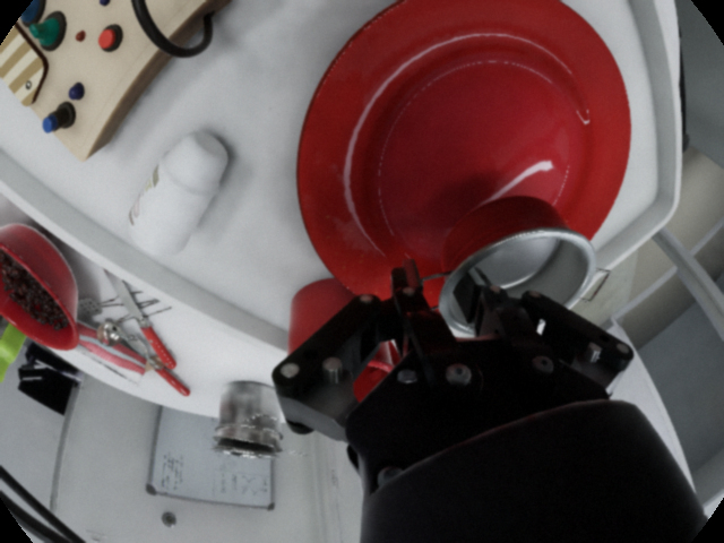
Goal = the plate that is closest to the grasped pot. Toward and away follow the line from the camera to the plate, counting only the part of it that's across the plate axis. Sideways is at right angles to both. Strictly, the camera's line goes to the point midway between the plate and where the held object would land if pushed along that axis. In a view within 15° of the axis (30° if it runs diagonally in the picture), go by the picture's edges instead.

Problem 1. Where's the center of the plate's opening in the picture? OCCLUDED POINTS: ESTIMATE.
(508, 183)
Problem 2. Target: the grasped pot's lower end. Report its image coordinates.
(503, 247)
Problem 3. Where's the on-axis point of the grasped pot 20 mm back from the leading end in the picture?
(513, 270)
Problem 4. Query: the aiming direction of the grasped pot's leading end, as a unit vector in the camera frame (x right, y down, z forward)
[0.02, -0.76, 0.65]
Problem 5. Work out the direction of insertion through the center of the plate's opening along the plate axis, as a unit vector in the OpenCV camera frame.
[-0.12, -0.69, 0.71]
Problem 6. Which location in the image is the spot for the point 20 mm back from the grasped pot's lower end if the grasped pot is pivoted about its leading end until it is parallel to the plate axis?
(518, 268)
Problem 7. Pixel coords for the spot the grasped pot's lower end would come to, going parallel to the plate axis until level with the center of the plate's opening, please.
(490, 227)
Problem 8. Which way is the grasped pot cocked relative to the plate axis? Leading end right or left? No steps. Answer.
right
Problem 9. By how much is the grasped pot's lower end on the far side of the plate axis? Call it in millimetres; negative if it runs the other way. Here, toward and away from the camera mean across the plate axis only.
19.6
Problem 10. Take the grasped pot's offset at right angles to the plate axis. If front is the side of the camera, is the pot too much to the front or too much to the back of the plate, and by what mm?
Too much to the back, 19.6 mm.
